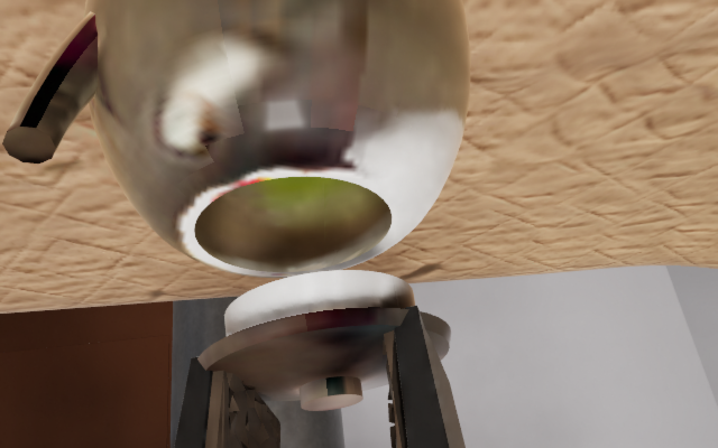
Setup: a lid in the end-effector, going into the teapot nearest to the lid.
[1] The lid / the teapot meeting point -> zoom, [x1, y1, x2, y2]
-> [100, 48, 500, 448]
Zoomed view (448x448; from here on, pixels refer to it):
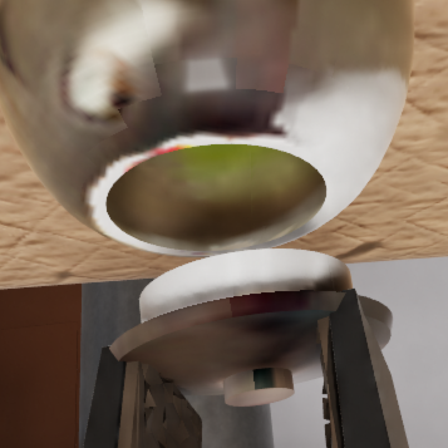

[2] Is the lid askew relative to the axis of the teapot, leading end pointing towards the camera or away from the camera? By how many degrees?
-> Towards, 1.4 degrees

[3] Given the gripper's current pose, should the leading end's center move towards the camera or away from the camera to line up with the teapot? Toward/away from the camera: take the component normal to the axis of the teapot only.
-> Away

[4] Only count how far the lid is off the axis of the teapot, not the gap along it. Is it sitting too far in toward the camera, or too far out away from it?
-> Too far in toward the camera

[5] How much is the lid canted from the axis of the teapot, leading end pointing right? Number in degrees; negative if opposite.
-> -2.0

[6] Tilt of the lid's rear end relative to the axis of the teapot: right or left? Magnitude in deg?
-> Right, 2.0 degrees
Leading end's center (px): x=246, y=292
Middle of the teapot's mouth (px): x=218, y=203
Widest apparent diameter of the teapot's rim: 220 px
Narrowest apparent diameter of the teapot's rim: 106 px
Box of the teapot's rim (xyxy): [107, 143, 326, 250]
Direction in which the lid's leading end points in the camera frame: [-0.15, -0.88, 0.45]
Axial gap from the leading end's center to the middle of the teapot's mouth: 18.4 mm
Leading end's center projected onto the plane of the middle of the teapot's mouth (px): x=237, y=196
